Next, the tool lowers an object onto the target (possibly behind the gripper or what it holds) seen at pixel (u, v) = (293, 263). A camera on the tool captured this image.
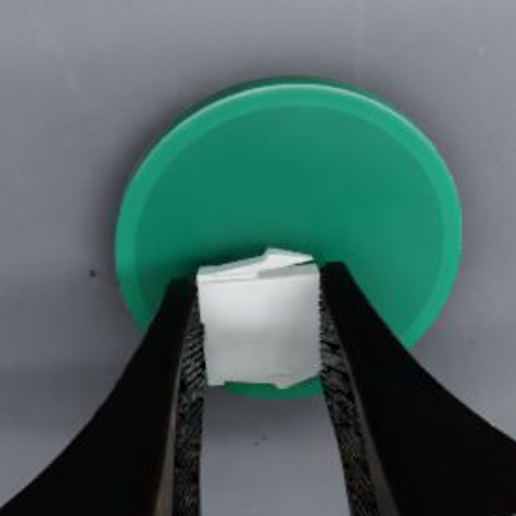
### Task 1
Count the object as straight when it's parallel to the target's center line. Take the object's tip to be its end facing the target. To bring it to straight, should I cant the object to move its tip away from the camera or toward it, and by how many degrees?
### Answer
Tip toward the camera, 14°

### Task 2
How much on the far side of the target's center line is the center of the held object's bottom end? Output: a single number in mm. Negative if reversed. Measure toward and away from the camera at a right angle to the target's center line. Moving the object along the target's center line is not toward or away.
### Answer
+6

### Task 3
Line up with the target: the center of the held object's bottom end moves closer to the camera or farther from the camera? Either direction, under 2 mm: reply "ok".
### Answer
closer

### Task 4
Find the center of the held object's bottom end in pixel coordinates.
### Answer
x=261, y=314

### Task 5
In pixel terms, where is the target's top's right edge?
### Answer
x=463, y=230

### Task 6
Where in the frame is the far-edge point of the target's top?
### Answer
x=314, y=396

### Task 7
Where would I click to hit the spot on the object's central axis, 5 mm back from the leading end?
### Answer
x=262, y=322

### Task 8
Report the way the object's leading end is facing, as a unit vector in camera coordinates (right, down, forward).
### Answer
[-0.02, -0.10, 0.99]

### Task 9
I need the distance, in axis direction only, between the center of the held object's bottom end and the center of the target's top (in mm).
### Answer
11

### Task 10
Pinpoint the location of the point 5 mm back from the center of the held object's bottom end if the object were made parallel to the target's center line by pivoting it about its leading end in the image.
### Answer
x=263, y=327

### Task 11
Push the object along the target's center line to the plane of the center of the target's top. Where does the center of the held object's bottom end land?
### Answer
x=259, y=290
